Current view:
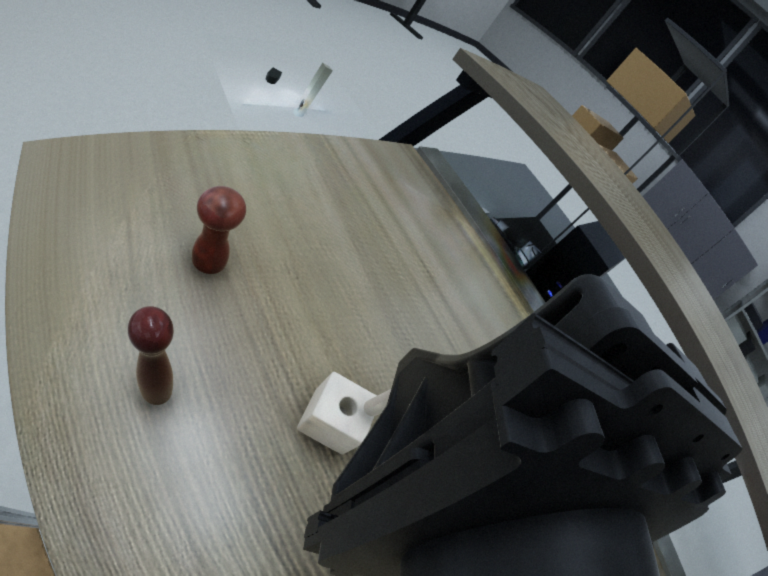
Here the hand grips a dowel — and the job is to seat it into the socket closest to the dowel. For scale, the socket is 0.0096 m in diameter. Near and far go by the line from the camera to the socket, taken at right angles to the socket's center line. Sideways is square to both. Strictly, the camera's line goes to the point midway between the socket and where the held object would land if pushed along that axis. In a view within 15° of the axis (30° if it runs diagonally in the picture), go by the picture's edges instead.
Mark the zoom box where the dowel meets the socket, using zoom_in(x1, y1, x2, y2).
zoom_in(330, 360, 430, 460)
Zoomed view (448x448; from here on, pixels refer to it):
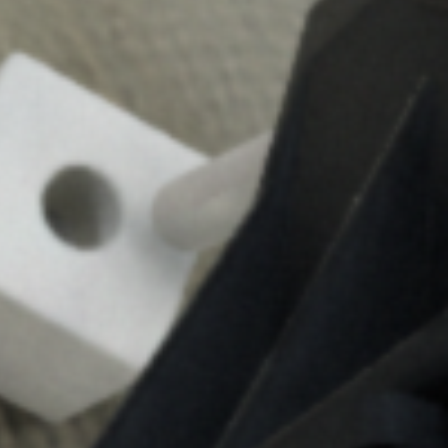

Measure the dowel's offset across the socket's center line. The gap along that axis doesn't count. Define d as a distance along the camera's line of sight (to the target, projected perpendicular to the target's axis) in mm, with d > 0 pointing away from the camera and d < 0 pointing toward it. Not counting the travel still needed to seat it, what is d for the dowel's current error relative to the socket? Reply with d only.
8.1

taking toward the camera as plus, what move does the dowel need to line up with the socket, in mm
+8.1 mm

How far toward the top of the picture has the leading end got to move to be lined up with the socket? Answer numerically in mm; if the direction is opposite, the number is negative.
+7.6

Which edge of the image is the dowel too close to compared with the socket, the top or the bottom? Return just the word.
bottom

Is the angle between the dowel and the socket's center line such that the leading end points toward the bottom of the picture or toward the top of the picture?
up

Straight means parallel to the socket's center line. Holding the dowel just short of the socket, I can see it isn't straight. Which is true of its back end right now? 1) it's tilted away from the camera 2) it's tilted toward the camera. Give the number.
2

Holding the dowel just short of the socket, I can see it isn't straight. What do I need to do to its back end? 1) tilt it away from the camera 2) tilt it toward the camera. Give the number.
1
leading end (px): [184, 215]
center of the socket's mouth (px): [84, 206]
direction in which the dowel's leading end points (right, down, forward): [-0.48, 0.45, 0.75]
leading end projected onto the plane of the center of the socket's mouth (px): [173, 223]
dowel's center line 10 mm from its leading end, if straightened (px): [224, 187]
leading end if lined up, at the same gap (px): [95, 198]
